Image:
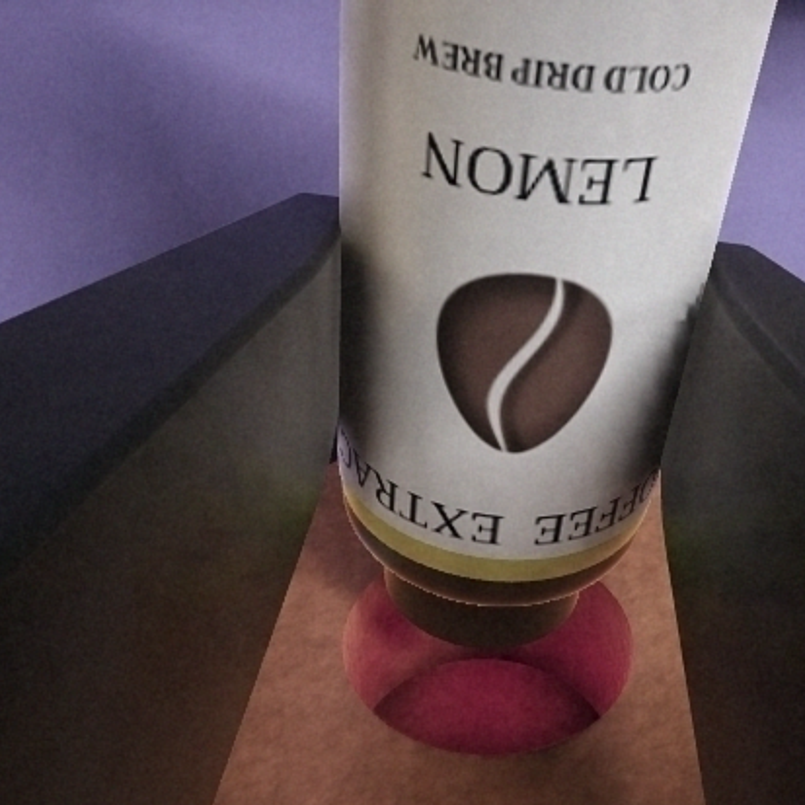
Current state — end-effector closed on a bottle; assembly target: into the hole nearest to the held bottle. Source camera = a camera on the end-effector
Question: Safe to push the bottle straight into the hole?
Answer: No. Swing the bottle's tail end 4° to the left, pivoting on its leading end. Shift the bottle 0.6 mm to the right. Then guide it straight in.
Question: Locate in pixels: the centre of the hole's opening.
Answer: (488, 637)
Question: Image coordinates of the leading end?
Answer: (482, 576)
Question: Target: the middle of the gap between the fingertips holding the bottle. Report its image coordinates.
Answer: (532, 264)
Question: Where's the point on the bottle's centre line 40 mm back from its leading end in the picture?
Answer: (543, 90)
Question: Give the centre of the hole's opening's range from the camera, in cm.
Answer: 9.6 cm
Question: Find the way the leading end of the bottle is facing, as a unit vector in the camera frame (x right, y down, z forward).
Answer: [-0.08, 0.76, 0.64]
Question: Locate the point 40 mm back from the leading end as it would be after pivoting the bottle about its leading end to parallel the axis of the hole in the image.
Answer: (492, 82)
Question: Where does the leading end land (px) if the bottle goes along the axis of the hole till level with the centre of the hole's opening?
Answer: (481, 637)
